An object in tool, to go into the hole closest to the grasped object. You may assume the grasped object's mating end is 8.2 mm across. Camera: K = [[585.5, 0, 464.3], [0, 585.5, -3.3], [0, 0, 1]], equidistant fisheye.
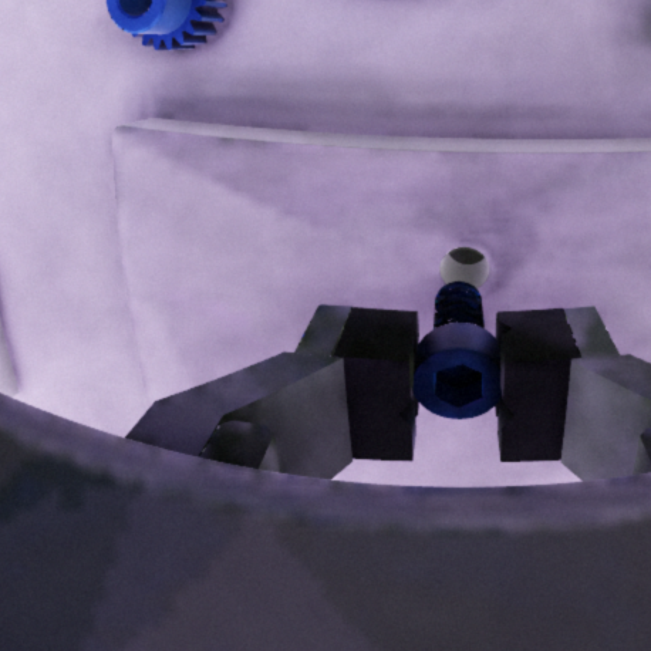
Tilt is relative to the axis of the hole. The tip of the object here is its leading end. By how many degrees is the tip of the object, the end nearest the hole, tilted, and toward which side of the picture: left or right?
3° to the left

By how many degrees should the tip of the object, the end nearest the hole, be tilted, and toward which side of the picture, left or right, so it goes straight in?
3° to the right

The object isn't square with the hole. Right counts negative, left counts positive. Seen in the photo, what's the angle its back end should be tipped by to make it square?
3°

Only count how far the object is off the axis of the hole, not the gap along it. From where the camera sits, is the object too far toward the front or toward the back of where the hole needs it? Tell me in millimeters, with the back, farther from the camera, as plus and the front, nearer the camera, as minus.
+3.6 mm
